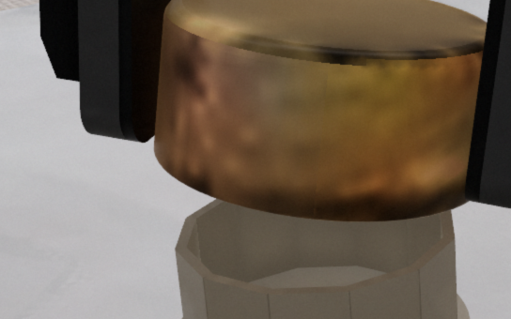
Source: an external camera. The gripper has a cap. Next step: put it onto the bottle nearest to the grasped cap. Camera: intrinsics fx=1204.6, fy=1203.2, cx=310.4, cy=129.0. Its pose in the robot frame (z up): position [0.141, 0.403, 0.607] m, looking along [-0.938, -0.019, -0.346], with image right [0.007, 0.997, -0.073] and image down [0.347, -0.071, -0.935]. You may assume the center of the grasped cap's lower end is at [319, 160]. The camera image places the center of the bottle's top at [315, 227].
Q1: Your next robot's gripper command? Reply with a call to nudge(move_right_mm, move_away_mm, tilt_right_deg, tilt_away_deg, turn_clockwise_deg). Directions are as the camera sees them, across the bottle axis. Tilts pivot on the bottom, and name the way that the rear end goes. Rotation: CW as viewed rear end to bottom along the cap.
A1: nudge(-1.1, -2.1, -10, -3, 0)
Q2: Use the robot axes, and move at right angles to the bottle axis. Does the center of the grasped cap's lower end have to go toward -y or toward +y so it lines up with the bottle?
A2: -y
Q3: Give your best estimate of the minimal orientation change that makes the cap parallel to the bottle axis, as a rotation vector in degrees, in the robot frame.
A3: [10, 3, 0]
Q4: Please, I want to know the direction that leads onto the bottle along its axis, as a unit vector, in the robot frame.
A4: [0.00, 0.00, -1.00]
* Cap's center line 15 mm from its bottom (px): [331, 42]
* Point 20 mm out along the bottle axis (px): [303, 73]
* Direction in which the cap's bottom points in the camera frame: [-0.09, 0.95, 0.30]
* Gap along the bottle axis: 8 mm
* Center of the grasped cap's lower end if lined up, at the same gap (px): [310, 167]
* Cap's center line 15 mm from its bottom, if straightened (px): [310, 43]
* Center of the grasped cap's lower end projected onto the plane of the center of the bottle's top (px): [324, 219]
